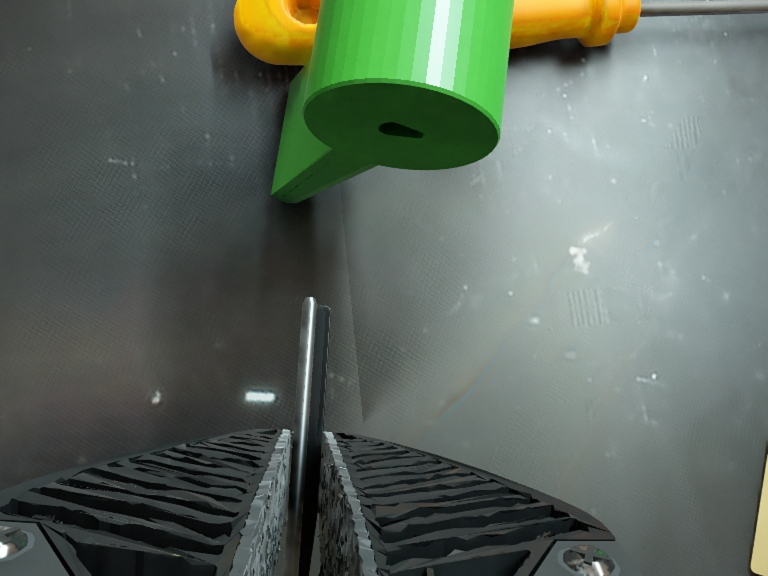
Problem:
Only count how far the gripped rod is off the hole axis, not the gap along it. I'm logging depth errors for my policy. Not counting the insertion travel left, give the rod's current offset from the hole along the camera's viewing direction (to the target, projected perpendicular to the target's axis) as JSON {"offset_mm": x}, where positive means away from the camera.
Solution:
{"offset_mm": 2.3}
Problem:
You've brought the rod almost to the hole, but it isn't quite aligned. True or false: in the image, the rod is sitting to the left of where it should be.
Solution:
True
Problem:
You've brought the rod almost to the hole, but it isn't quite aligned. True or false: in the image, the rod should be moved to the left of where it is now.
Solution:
False
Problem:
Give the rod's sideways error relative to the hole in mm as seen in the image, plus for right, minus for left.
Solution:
-10.2 mm
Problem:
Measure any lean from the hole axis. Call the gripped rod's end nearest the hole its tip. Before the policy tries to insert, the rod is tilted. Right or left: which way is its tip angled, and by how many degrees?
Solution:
Left, 5 degrees
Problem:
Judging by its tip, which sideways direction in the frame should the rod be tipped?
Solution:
Right
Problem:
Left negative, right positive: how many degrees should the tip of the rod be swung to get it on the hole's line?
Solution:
5°
